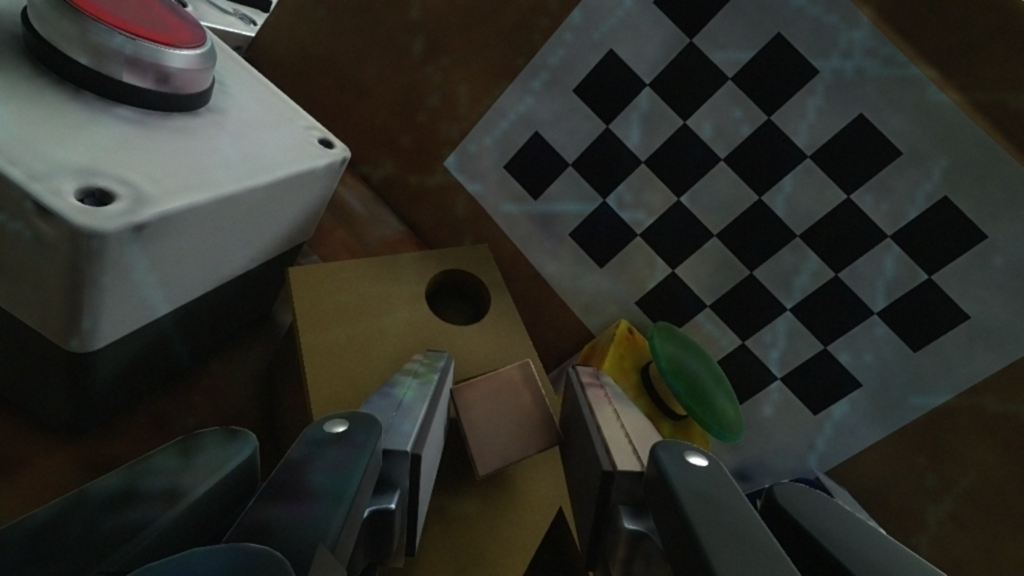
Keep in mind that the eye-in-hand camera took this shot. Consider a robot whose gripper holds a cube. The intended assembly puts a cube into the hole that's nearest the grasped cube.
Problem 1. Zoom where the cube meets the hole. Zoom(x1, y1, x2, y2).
zoom(360, 286, 650, 576)
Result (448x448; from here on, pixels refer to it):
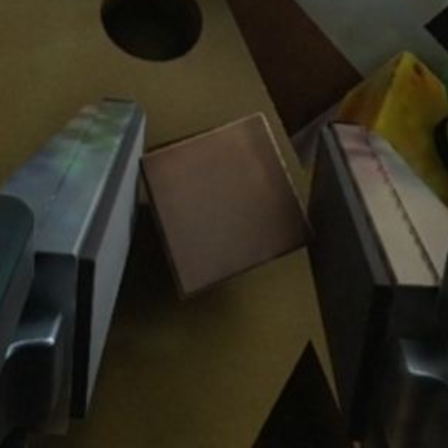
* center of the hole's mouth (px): (219, 186)
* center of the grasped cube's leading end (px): (216, 216)
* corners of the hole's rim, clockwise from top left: (144, 148), (247, 118), (293, 225), (185, 269)
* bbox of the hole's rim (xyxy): [144, 118, 293, 269]
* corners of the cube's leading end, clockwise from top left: (142, 182), (248, 142), (292, 252), (181, 301)
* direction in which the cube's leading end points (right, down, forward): [-0.09, 0.45, 0.89]
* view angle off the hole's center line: 24 deg
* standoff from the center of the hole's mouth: 3.9 mm
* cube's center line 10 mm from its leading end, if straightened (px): (235, 199)
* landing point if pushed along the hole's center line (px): (210, 222)
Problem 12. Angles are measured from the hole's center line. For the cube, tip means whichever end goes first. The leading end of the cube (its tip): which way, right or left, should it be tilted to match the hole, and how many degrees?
Left, 13°
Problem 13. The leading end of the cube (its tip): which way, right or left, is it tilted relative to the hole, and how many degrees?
Right, 13°
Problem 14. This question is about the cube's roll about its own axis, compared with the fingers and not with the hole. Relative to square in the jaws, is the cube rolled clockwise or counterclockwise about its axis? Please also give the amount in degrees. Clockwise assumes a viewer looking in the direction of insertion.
26 deg counterclockwise
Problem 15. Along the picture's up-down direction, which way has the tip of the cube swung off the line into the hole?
Upward
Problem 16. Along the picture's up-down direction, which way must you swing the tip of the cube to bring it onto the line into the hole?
Downward
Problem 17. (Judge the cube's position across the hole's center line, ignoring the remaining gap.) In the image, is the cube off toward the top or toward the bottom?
Bottom
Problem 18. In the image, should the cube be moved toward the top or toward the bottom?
Top
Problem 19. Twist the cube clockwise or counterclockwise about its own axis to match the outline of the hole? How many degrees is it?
0 deg
